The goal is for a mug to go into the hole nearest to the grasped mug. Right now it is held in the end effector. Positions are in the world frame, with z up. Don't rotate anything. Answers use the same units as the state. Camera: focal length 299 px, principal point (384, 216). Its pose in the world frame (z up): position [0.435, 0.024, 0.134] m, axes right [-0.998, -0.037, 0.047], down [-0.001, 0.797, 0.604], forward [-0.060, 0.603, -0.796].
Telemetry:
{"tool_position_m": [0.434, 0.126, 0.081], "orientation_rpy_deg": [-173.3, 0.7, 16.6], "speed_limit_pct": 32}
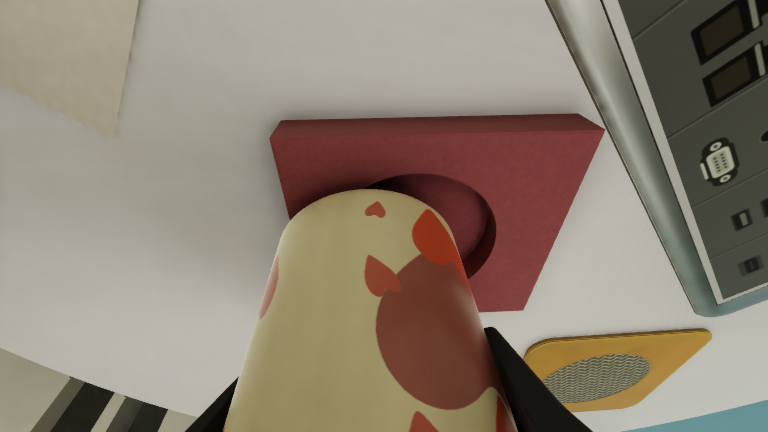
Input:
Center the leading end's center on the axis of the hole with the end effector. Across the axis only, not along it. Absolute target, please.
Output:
[0.413, 0.125, 0.081]
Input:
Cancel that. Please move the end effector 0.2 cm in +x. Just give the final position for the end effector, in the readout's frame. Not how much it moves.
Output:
[0.436, 0.126, 0.081]
